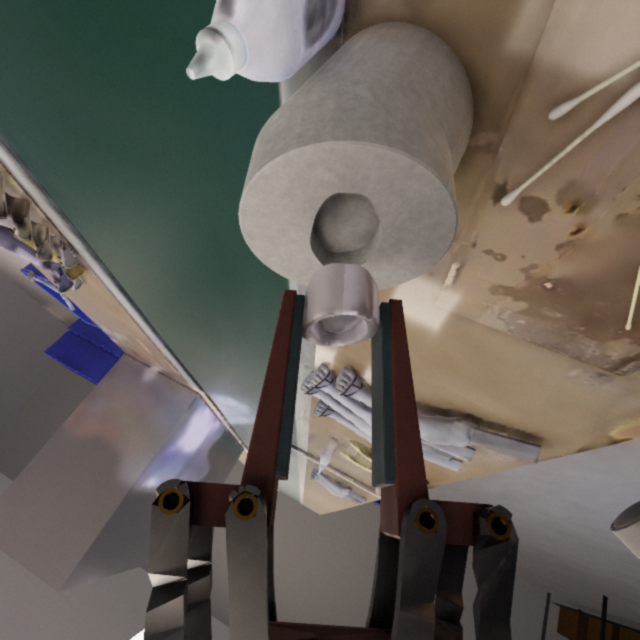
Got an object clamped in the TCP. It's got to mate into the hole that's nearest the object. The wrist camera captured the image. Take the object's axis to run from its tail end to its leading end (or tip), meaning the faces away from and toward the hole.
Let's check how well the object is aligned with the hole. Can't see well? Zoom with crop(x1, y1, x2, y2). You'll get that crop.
crop(230, 130, 490, 390)
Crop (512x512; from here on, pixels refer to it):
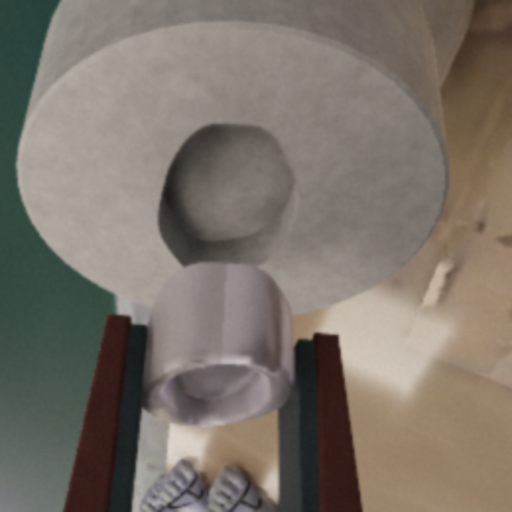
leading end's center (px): (218, 324)
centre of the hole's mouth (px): (226, 212)
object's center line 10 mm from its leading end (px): (216, 371)
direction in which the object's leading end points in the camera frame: [0.07, -0.93, 0.36]
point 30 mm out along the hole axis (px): (218, 333)

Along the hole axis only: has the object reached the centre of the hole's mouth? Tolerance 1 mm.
no
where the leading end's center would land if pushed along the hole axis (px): (226, 211)
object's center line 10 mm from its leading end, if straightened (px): (215, 369)

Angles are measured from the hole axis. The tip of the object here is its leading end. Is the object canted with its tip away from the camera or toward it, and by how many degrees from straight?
Tip toward the camera, 6°

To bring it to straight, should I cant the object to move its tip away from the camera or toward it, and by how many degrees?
Tip away from the camera, 6°

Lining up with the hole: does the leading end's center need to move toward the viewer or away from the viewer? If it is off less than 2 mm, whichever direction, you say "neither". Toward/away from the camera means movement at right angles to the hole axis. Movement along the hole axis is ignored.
neither

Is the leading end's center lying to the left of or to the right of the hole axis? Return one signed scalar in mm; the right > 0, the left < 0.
0

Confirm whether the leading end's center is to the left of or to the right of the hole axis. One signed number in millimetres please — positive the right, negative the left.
0
